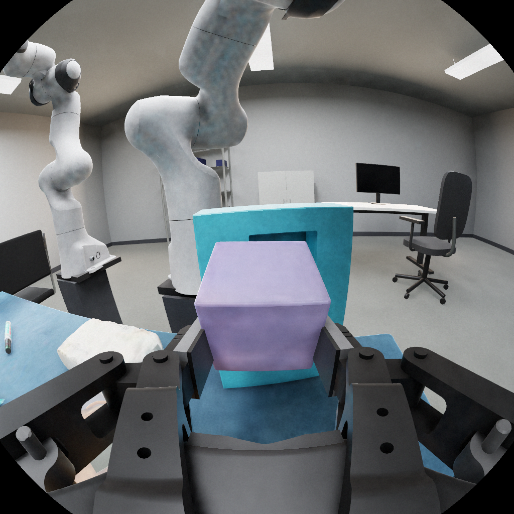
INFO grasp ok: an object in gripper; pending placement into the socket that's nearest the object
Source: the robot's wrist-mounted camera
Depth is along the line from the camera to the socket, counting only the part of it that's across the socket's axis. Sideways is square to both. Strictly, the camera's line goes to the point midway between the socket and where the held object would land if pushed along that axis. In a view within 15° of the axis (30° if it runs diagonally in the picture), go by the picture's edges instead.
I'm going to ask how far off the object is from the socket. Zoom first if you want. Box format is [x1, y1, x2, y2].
[100, 180, 340, 420]
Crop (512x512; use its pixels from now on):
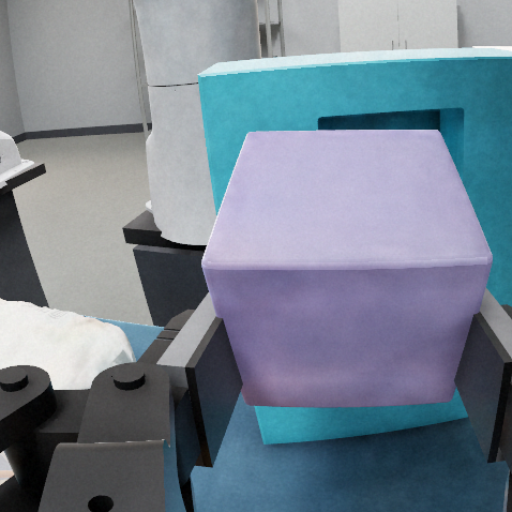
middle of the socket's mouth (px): (394, 182)
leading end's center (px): (344, 206)
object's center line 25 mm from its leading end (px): (345, 267)
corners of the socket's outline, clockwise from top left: (317, 117), (464, 107), (459, 237), (326, 253)
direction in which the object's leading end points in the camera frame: [0.00, -0.52, 0.86]
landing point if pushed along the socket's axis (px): (333, 173)
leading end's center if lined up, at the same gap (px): (416, 215)
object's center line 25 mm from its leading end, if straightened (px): (356, 246)
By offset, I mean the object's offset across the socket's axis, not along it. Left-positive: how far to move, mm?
-17.8 mm
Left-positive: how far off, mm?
17.8 mm
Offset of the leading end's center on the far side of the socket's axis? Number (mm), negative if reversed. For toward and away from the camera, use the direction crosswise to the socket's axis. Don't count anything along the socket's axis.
-13.2
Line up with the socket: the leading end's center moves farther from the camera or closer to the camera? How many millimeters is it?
13.2 mm farther
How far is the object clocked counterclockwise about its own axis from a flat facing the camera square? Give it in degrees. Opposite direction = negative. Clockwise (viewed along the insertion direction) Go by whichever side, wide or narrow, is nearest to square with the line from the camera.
0
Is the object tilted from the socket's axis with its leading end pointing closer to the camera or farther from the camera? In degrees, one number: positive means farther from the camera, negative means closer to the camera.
-10
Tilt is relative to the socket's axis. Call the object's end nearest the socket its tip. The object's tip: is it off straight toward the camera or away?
Toward, by 10°.
